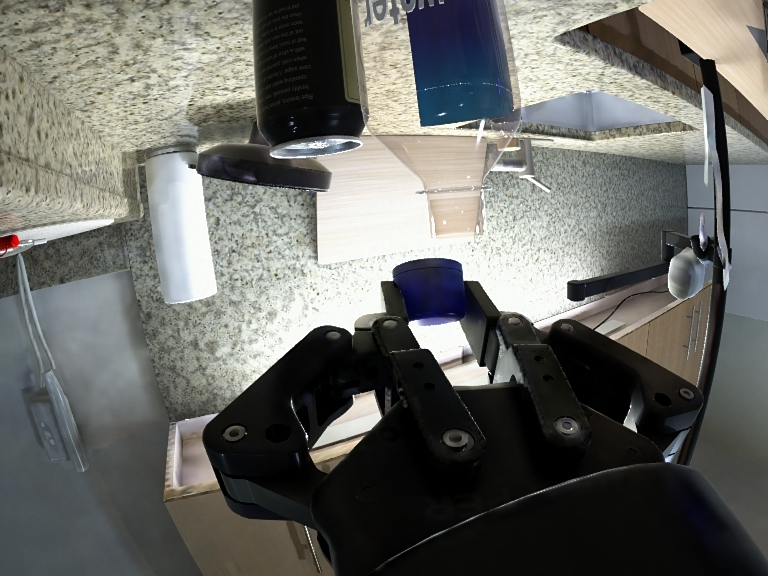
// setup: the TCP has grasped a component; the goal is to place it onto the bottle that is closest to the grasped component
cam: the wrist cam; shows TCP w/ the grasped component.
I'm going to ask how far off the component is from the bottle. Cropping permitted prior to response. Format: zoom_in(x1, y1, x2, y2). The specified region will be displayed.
zoom_in(320, 170, 540, 390)
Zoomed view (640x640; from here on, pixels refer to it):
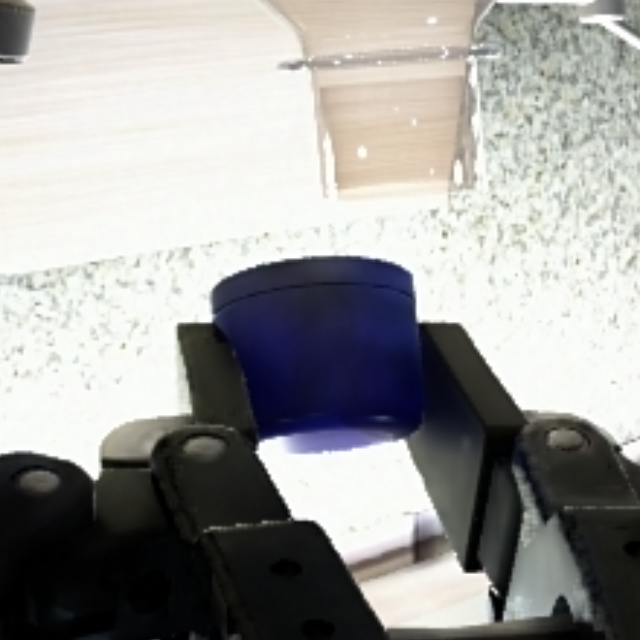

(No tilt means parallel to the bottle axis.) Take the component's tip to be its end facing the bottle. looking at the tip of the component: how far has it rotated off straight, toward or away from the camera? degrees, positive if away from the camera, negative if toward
+26.5°

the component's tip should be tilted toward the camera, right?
yes
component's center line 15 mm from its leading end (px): (319, 385)
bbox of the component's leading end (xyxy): [209, 254, 413, 315]
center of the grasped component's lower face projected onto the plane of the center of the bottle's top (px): (304, 197)
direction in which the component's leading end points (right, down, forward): [-0.05, -0.97, 0.25]
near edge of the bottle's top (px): (405, 198)
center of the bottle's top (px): (400, 189)
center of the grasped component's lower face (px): (312, 287)

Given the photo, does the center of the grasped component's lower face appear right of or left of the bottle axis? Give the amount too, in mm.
14.2 mm left

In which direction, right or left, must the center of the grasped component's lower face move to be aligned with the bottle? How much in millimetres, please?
14.2 mm right
